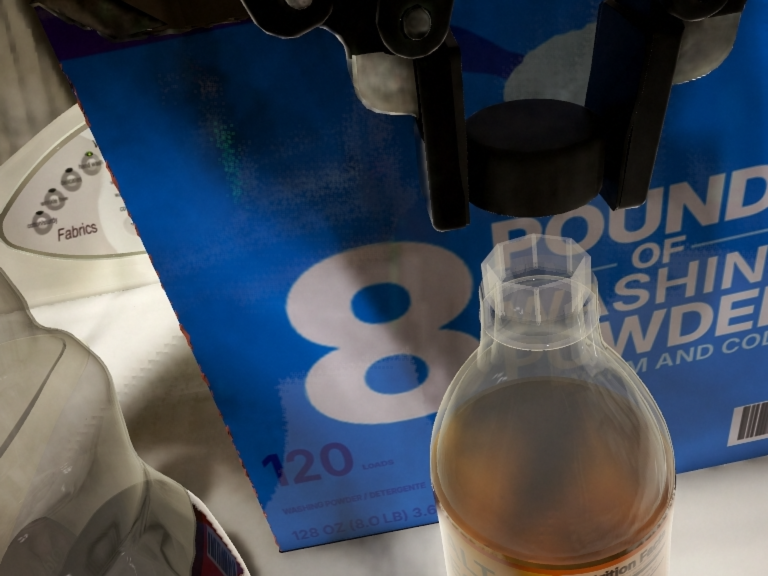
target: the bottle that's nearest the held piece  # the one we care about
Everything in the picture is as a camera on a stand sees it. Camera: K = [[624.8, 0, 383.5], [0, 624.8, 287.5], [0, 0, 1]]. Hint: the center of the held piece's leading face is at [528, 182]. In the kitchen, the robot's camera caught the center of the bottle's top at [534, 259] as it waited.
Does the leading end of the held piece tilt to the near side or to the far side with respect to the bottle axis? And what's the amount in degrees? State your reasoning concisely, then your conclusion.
If it were straight, the held piece would be seen about 64° from end-on
It's seen about 62° from end-on
Its tail end leans 64 - 62 = 2° to the near side, so its leading end points to the far side
Answer: far side, 2 degrees
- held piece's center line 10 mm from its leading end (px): [530, 138]
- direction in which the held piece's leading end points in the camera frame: [0.11, 0.79, 0.60]
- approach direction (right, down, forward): [0.18, 0.81, 0.55]
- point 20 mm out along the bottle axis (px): [530, 181]
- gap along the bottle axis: 19.8 mm
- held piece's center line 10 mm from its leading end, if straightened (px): [526, 137]
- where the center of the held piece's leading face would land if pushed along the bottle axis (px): [533, 259]
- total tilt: 5 degrees
